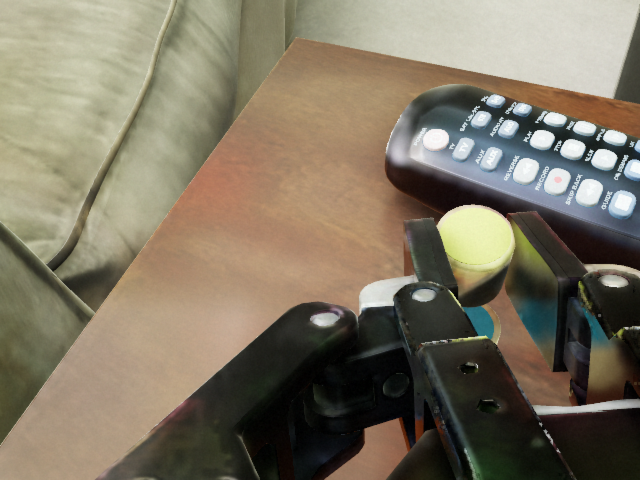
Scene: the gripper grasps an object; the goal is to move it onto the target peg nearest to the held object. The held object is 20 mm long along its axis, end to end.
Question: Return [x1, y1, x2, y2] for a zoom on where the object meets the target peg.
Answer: [360, 190, 590, 420]
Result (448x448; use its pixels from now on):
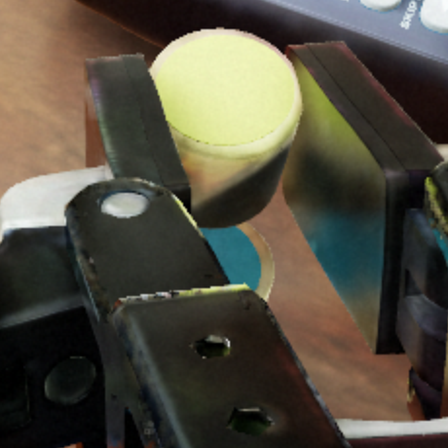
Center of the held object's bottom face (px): (206, 168)
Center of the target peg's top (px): (206, 256)
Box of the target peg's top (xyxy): [137, 202, 275, 314]
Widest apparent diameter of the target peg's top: 140 px
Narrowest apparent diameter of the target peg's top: 108 px
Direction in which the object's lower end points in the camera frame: [0.06, 0.54, 0.84]
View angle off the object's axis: 31°
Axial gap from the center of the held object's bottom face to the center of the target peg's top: 10 mm
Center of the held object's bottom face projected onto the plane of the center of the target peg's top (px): (196, 214)
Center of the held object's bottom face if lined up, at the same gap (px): (217, 210)
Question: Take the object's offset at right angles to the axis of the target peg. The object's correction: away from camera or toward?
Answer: Toward the camera.
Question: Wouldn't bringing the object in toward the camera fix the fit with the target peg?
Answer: Yes
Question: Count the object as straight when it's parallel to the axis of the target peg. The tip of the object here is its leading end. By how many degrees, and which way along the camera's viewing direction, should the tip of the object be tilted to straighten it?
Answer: 10° toward the camera
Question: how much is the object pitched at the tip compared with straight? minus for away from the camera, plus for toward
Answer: -10°
